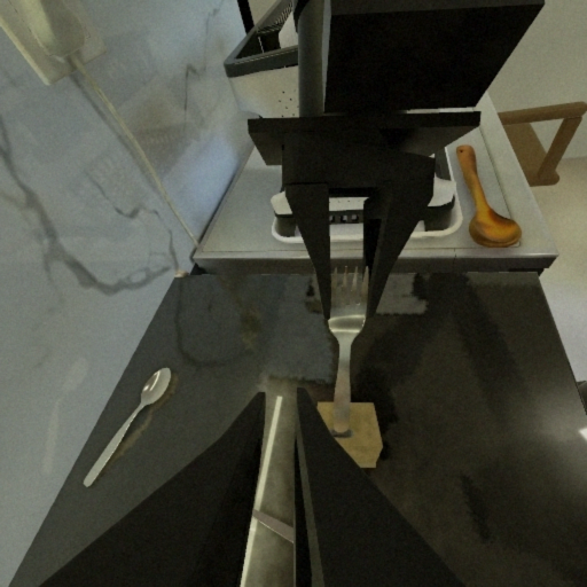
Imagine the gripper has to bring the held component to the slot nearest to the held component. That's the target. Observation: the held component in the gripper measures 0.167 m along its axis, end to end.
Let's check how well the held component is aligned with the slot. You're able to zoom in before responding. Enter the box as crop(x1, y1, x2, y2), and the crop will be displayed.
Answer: crop(270, 360, 390, 480)
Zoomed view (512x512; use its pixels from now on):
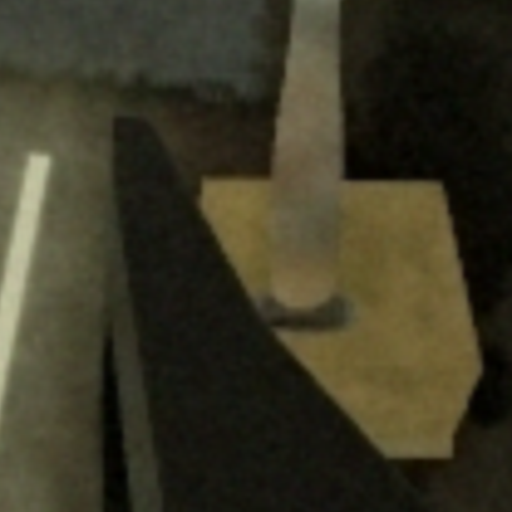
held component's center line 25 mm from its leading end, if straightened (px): [315, 245]
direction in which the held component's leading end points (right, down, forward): [0.06, 0.80, 0.60]
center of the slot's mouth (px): [302, 311]
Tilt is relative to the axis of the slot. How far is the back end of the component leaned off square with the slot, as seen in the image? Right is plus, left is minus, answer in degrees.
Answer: -4°
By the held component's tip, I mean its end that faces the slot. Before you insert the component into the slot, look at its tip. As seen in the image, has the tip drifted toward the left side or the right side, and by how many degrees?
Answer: The right side, 4 degrees
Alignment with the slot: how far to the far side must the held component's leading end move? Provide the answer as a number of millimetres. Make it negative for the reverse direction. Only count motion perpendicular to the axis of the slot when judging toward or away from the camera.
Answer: 0.4
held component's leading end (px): [301, 307]
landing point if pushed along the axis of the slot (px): [300, 312]
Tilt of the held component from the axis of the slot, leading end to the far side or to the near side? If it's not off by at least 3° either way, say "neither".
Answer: neither
